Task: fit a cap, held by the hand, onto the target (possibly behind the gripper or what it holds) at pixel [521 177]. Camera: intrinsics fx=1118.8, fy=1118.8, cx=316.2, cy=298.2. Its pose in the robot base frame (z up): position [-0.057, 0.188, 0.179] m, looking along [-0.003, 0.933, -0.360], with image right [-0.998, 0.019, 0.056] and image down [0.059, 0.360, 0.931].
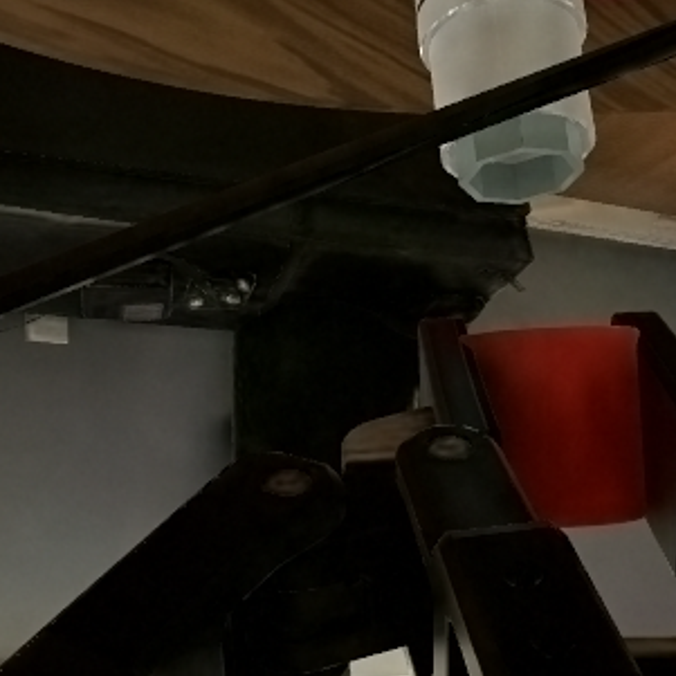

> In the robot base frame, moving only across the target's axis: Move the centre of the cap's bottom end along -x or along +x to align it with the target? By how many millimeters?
+x, 1 mm
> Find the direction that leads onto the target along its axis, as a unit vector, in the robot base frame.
[0.00, 0.00, -1.00]
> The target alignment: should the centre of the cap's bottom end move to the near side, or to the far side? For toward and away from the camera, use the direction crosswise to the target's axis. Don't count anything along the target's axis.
Near side
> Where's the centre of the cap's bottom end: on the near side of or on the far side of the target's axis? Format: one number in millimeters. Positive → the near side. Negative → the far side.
-2
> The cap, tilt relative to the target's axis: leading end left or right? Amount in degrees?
Right, 4°
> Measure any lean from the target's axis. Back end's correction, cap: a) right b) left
a
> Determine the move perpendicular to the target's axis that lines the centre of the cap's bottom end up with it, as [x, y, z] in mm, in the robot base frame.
[0.6, -1.6, 0.0]
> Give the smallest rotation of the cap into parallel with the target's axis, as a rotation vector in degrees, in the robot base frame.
[15, -1, 0]
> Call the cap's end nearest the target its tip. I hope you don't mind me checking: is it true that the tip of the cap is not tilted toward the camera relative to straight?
No
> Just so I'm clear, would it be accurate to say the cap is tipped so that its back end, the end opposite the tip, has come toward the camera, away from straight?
No
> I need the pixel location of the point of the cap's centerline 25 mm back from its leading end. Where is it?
(555, 509)
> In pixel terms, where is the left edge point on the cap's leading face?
(453, 339)
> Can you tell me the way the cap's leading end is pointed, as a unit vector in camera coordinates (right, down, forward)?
[-0.04, -0.99, 0.11]
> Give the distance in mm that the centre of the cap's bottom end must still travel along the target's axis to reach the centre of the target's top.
25 mm
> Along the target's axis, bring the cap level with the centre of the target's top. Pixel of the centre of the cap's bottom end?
(523, 181)
